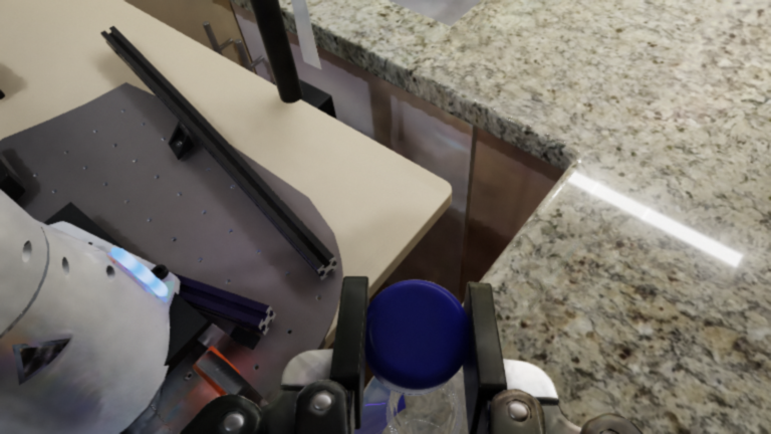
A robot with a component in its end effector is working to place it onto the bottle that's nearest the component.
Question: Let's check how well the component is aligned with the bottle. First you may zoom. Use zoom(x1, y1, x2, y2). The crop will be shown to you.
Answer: zoom(280, 194, 520, 434)
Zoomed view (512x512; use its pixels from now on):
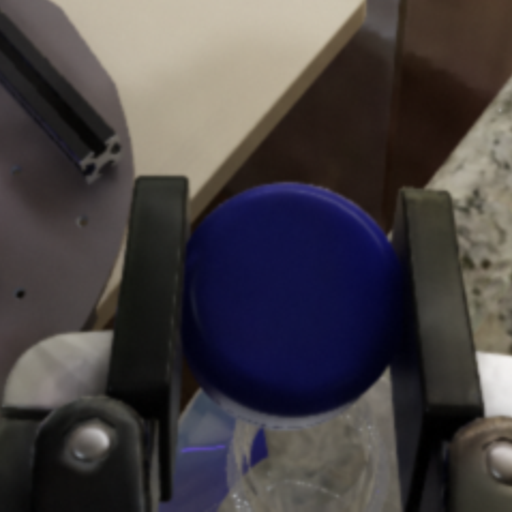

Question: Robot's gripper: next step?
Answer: Swing the component's tail end 5° to the left and 9° toward the top of the picture, pivoting on its bottom. Shift the component 2 mm to the right and 6 mm toward the bottom of the picture. Then slide it straight on.
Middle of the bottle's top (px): [306, 439]
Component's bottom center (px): [282, 322]
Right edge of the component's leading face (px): [385, 321]
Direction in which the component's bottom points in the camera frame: [0.00, 0.42, 0.91]
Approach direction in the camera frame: [0.08, 0.56, 0.83]
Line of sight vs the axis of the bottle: 14°
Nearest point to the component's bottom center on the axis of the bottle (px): [300, 366]
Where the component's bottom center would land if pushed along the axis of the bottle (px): [291, 401]
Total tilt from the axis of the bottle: 10°
